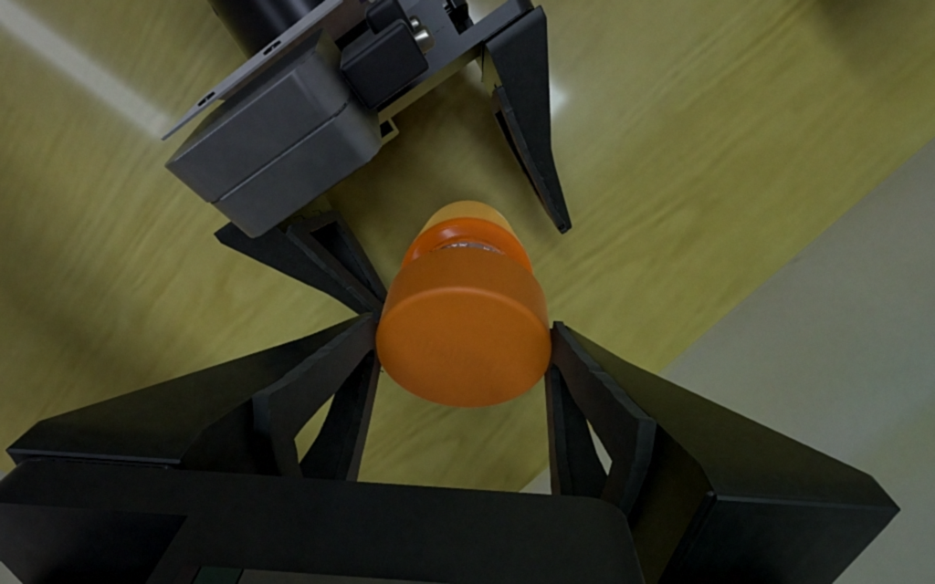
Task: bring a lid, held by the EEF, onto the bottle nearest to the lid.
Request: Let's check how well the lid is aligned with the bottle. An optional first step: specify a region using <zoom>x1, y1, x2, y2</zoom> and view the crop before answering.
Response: <zoom>360, 140, 620, 400</zoom>
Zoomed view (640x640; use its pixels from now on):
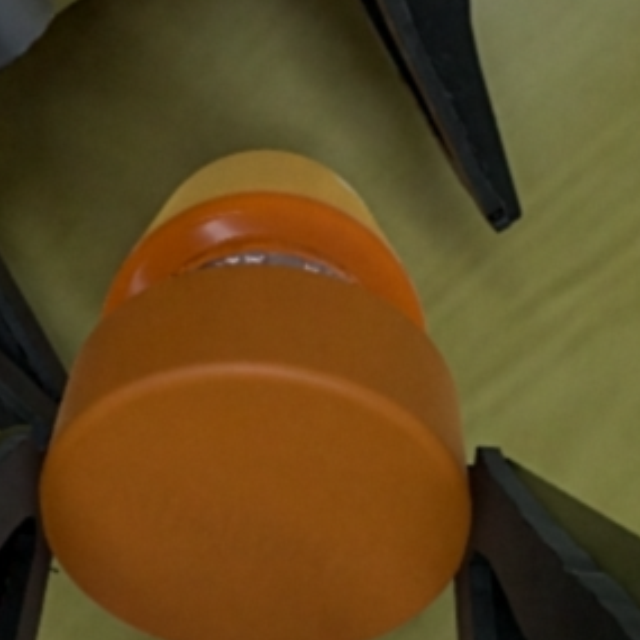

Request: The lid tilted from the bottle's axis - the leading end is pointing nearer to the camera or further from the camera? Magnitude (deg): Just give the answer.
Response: Nearer, 23°

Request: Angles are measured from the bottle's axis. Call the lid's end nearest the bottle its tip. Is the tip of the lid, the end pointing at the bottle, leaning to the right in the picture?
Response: Yes

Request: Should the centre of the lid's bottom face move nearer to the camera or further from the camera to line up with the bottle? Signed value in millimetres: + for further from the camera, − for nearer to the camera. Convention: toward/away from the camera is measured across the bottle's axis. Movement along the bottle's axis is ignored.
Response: -0.2

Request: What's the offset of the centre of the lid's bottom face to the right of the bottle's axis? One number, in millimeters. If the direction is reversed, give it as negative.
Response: 0.4
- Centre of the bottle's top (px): [259, 399]
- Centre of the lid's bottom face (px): [262, 426]
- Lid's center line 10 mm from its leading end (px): [257, 482]
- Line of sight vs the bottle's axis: 18°
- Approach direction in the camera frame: [0.01, -0.29, 0.96]
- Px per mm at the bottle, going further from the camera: 6.9
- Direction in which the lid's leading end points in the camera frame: [0.06, -0.64, 0.77]
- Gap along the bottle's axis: 10.5 mm
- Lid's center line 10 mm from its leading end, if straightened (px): [261, 454]
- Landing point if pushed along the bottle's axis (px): [262, 400]
